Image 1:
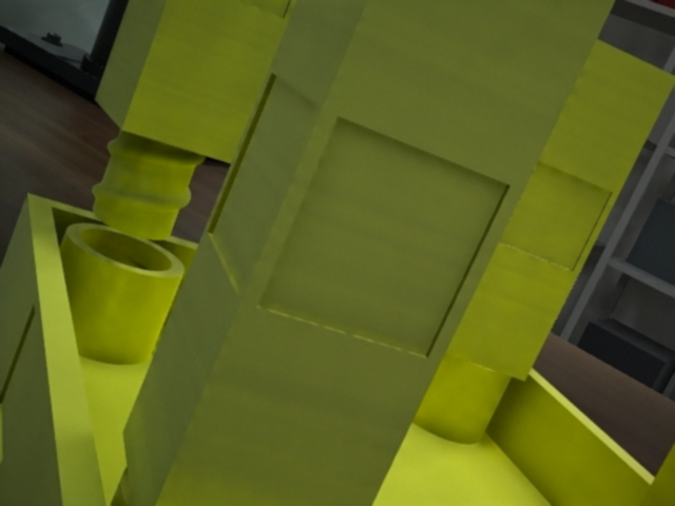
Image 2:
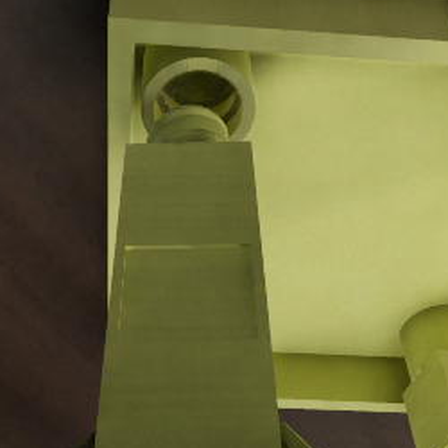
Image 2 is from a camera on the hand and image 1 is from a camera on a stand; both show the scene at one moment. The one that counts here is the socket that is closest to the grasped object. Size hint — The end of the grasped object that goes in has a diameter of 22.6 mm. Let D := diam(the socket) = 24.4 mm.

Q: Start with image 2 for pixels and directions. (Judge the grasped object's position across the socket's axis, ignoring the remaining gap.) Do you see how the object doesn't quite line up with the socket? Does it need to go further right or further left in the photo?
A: It needs to go further right.
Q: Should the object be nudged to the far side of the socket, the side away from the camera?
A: No
